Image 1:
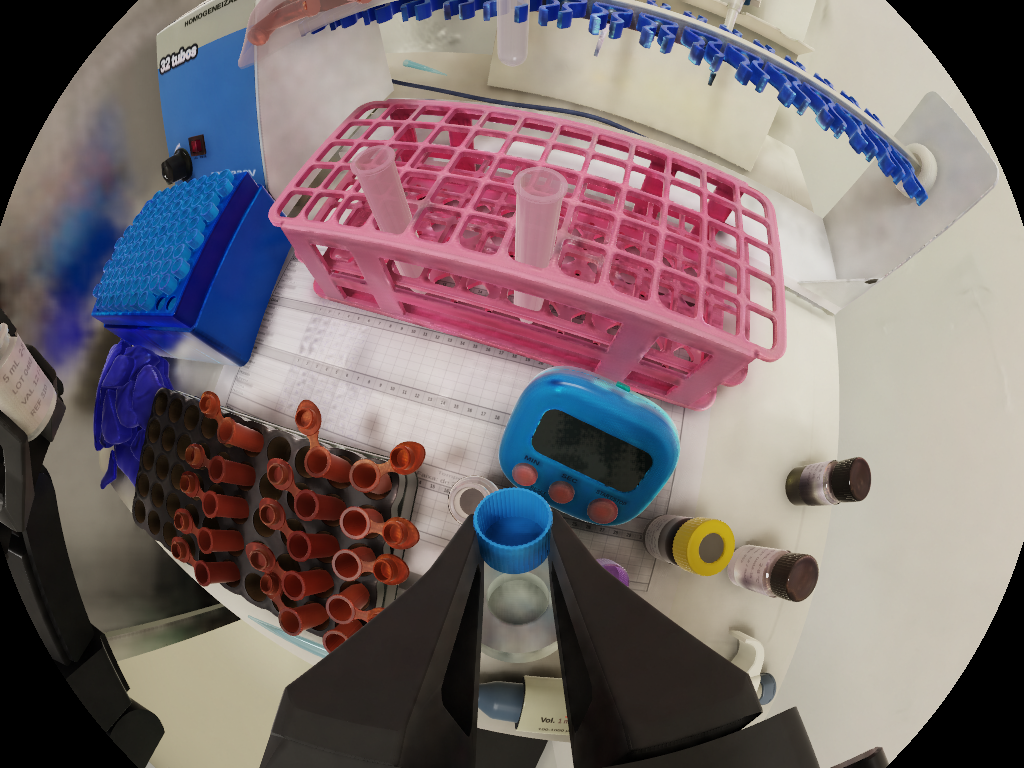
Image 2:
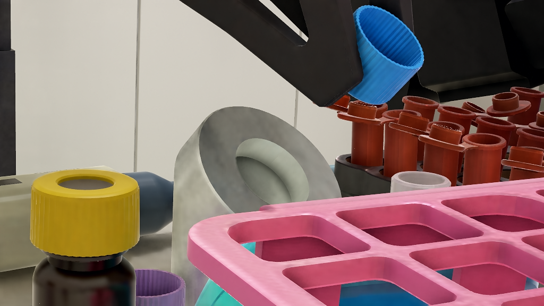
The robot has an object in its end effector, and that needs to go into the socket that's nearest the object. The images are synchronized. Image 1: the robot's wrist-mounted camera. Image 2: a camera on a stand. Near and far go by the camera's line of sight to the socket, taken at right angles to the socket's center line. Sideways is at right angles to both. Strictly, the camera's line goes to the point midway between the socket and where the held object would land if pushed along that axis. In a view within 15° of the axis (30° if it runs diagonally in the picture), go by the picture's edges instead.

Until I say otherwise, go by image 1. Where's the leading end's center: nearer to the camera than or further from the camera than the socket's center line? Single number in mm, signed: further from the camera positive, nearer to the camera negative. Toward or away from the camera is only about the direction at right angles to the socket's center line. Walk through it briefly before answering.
Image 1: leading end at (514, 544), socket at (517, 596)
Image 2: leading end at (356, 74), socket at (272, 173)
Let g be the gap along the axis, d the offset away from image 1's camera, and s the offset to the right in image 1
s ≈ -0.2 mm
In image 1 it looks 15.6 mm out along the axis: 0.42 g + 0.91 d = 15.6
In image 2 it looks 32.6 mm out along the axis: 0.79 g - 0.24 d - 0.56 s = 32.6
Solving: g = 40.6 mm, d = -1.6 mm
Final answer: -1.6
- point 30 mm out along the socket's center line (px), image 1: (516, 558)
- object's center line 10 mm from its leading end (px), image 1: (513, 525)
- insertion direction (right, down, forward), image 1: [0.03, 0.85, 0.53]
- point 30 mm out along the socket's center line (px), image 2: (335, 105)
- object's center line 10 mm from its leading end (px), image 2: (380, 48)
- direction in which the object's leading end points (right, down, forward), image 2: [-0.54, 0.60, 0.59]
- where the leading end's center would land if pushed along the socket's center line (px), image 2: (270, 167)
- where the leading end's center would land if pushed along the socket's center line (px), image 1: (517, 600)
